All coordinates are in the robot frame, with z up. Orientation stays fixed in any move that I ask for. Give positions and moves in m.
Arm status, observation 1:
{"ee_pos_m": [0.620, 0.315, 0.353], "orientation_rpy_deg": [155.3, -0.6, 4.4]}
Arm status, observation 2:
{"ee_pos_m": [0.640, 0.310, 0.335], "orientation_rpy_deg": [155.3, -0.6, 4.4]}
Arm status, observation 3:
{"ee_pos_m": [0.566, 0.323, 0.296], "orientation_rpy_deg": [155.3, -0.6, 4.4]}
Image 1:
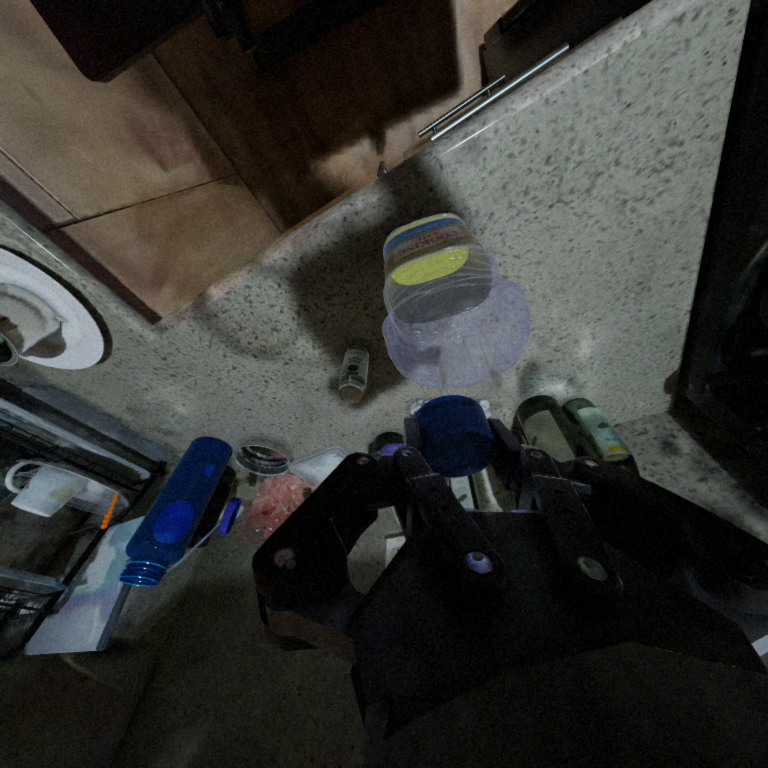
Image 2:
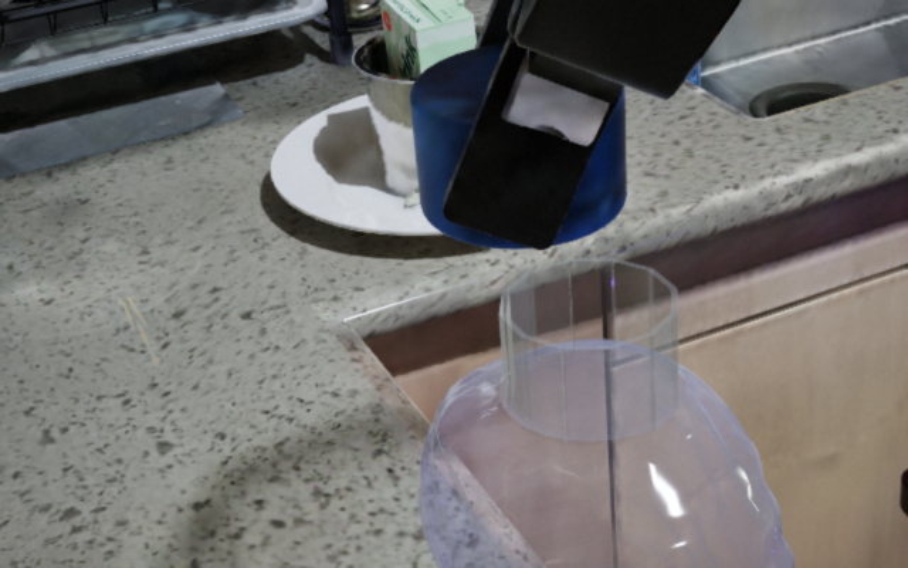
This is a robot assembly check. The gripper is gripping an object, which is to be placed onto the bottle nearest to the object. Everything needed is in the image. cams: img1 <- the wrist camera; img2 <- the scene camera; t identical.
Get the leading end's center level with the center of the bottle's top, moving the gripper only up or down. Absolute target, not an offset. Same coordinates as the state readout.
[0.566, 0.323, 0.281]

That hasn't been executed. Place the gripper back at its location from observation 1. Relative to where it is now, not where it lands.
[0.054, -0.008, 0.057]

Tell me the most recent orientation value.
[155.3, -0.6, 4.4]
